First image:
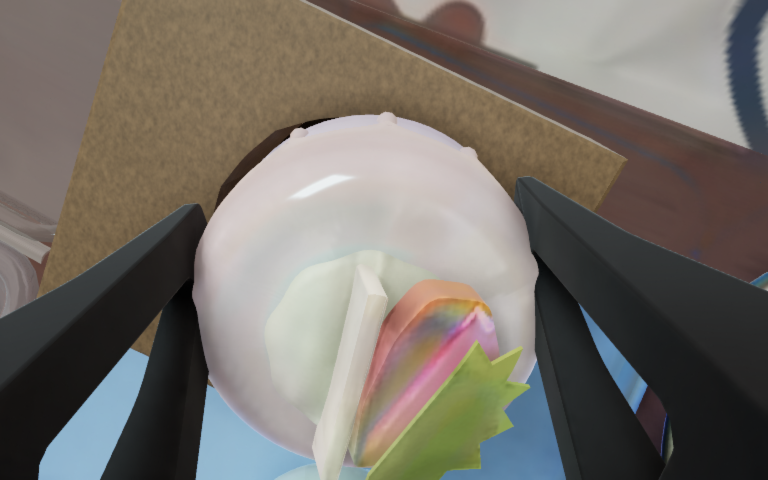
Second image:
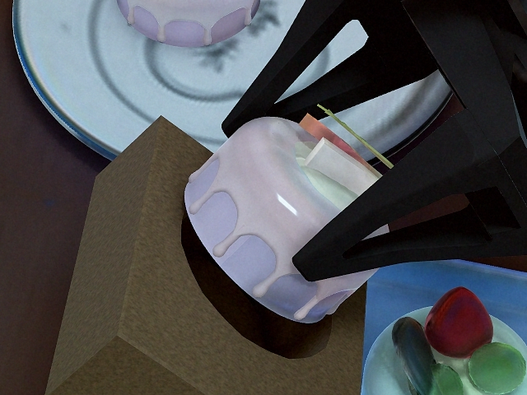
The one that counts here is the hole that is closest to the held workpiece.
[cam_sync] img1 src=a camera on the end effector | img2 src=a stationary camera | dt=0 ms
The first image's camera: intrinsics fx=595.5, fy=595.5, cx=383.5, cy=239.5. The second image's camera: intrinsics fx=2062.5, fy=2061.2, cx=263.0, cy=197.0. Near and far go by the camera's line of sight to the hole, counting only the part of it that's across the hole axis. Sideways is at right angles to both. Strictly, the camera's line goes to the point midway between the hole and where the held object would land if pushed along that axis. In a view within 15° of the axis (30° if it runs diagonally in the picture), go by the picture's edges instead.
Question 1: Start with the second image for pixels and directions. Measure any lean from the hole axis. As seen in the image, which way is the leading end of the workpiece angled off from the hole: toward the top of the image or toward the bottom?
bottom
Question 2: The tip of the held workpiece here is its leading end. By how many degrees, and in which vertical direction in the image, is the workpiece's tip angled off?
3° down
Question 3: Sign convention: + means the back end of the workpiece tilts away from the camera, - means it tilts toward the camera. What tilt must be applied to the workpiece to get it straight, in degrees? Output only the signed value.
-8
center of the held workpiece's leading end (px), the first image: (370, 258)
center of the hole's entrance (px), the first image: (344, 260)
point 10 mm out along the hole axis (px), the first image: (336, 274)
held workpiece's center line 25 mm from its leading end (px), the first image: (368, 306)
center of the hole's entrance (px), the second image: (258, 274)
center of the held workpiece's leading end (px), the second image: (257, 248)
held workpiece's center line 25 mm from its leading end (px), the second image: (305, 202)
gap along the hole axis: 4.9 mm
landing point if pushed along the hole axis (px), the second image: (248, 256)
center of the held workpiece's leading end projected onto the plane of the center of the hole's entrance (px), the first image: (373, 251)
